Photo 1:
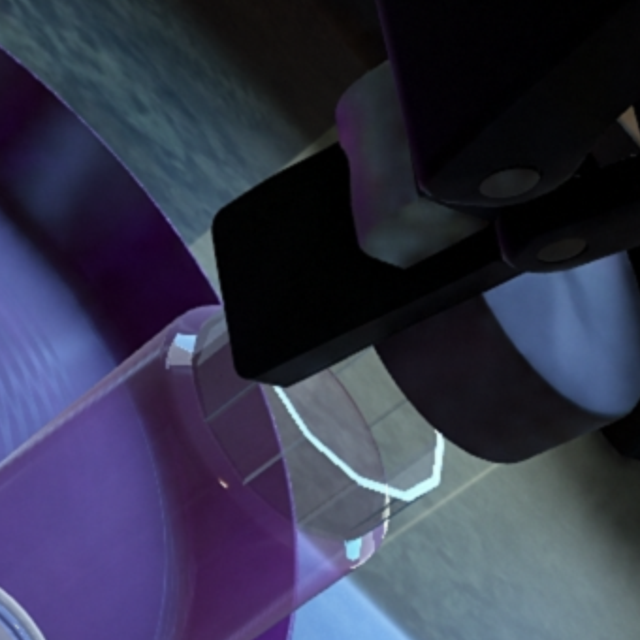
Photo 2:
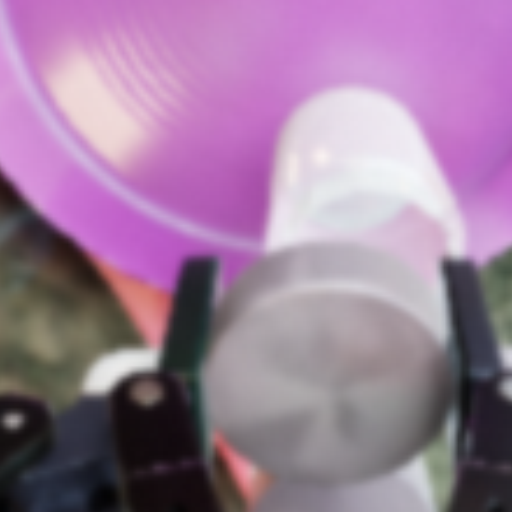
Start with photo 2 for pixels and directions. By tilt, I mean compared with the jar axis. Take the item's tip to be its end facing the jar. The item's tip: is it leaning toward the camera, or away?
toward
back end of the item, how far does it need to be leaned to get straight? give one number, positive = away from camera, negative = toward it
-11°
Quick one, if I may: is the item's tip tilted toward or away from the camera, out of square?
Toward
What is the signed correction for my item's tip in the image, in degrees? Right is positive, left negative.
-2°
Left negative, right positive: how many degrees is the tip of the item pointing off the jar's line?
2°
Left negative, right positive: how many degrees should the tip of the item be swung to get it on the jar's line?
-2°
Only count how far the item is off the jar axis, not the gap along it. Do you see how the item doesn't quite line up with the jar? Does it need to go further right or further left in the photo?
It needs to go further right.
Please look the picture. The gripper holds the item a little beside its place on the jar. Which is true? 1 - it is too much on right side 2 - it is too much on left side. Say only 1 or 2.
2
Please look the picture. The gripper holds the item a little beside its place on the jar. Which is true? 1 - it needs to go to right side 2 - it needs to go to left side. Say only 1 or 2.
1
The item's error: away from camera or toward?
Away from the camera.
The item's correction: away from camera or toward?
Toward the camera.
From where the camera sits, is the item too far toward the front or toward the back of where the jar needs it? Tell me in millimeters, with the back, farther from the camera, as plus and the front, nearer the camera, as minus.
+4 mm
